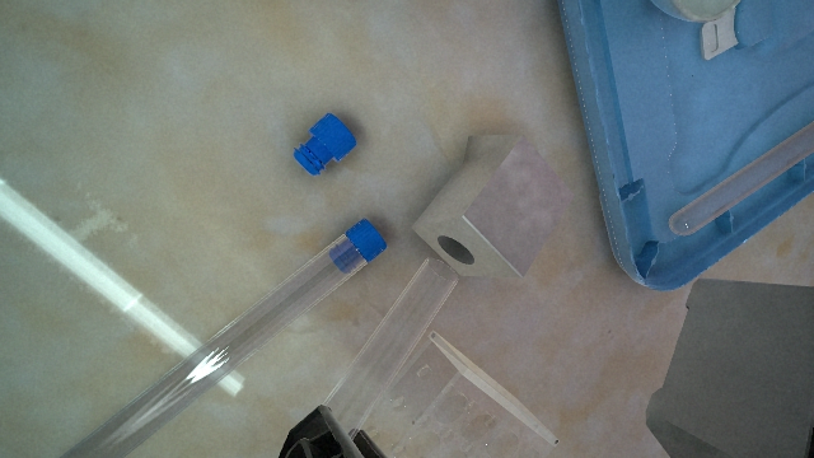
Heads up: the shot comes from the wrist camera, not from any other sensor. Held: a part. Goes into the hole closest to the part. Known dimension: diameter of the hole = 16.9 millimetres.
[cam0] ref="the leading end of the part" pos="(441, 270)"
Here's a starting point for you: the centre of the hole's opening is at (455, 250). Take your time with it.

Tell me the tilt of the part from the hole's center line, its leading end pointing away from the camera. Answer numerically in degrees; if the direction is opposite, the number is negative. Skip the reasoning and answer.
2.8

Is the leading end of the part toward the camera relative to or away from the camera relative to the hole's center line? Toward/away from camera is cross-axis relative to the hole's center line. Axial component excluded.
away

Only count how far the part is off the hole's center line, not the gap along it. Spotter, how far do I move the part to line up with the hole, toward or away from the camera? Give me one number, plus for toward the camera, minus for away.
+5.8 mm
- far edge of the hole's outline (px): (451, 256)
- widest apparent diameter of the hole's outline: 44 px
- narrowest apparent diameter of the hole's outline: 16 px
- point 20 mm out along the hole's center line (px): (426, 291)
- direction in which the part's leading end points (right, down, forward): [0.57, -0.73, 0.39]
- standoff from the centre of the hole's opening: 7.9 mm
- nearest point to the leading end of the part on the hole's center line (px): (444, 266)
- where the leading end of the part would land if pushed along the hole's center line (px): (452, 254)
